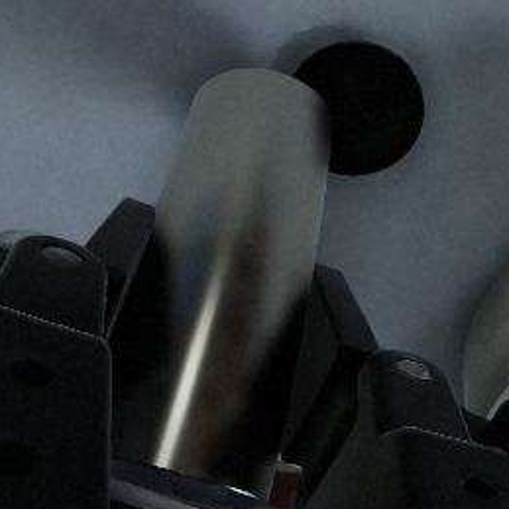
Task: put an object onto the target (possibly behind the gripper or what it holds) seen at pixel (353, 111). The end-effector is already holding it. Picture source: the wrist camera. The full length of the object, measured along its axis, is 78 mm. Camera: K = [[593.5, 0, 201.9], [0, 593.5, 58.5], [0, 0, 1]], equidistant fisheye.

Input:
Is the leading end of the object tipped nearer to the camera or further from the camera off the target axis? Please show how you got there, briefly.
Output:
Leading end at [261, 122]
50 mm back along its center line: [207, 331]
If it were straight, that would be at [197, 247]
The difference has a component of 94.1 px further from the camera
At about 4.68 px/mm, that's 94.1 / 4.68 = 20.1 mm
Its tail end leans asin(20.1 / 50) = 24° that way, so its leading end points nearer to the camera
Answer: nearer

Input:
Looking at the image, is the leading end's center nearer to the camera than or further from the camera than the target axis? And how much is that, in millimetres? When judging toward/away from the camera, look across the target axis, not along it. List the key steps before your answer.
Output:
Leading end at [261, 122], target at [353, 111]
Gap along the axis ≈ 8.8 mm
Pushed straight on, it lands at [268, 108]
Its miss has a component of 21.0 px further from the camera
Scale that way ≈ 4.04 px/mm
Offset = 21.0 / 4.04 = 5.2 mm
Answer: further, 5.2 mm
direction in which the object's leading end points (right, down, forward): [0.24, -0.64, 0.73]
